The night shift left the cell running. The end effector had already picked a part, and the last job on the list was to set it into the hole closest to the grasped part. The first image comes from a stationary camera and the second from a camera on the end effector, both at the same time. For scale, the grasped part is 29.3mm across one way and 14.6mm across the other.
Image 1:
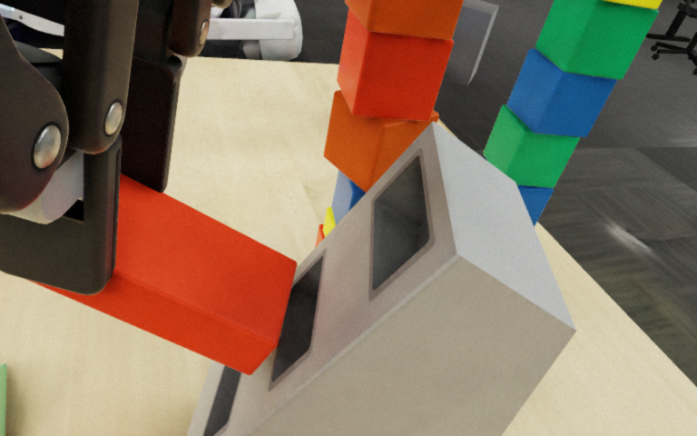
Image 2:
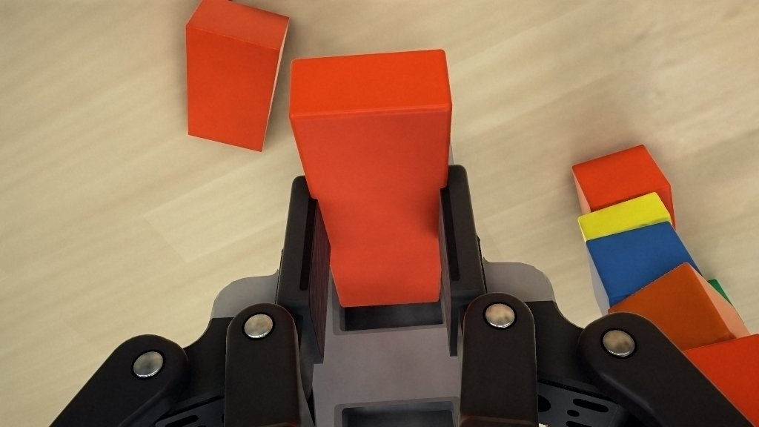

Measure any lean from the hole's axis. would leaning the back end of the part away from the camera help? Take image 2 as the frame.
no

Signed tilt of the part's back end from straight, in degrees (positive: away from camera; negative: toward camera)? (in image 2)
+3°

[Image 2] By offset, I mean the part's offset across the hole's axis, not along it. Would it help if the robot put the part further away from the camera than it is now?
No

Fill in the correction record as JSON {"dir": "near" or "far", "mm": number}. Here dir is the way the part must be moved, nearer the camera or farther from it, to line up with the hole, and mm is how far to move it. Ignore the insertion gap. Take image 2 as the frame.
{"dir": "near", "mm": 4.1}

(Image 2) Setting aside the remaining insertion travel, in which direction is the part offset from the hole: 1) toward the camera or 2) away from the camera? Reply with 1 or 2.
2

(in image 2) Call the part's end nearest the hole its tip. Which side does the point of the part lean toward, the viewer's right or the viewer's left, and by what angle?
The viewer's left, 2°

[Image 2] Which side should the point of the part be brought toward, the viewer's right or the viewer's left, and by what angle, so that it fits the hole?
The viewer's right, 2°
